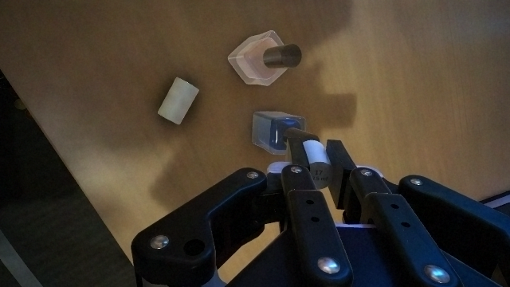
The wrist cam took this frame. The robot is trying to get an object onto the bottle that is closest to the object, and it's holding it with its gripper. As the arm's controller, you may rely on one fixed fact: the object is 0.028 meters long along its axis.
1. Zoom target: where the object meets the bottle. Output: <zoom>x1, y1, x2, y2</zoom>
<zoom>270, 80, 370, 180</zoom>
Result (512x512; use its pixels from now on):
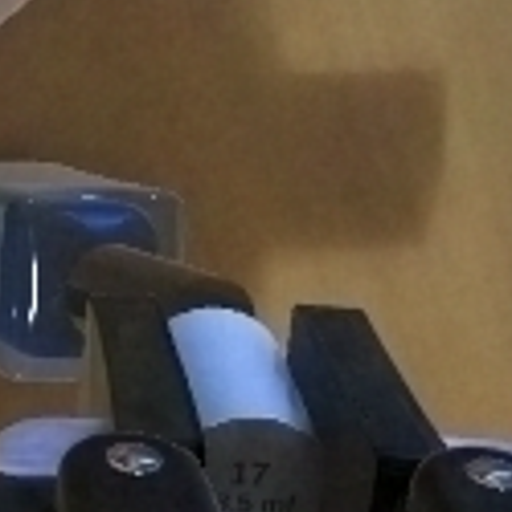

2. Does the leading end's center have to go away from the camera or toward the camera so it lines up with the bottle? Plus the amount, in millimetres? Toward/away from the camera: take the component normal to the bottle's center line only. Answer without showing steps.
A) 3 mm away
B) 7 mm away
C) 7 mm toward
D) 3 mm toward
A

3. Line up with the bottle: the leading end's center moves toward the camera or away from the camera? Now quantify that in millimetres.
away, 3 mm

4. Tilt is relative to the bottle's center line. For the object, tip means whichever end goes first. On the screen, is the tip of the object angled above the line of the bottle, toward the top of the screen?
Yes

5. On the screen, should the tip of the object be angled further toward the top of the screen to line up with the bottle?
No

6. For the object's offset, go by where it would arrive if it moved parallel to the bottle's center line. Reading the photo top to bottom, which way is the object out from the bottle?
Toward the bottom

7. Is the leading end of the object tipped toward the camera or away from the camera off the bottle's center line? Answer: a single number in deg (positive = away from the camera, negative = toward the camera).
+18

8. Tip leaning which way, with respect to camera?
Away from the camera.
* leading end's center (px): (208, 375)
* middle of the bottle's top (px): (210, 329)
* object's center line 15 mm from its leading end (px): (228, 434)
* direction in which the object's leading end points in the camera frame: [0.03, -0.39, 0.92]
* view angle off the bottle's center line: 35 degrees
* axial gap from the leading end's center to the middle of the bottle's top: 7 mm
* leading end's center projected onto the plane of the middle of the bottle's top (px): (176, 362)
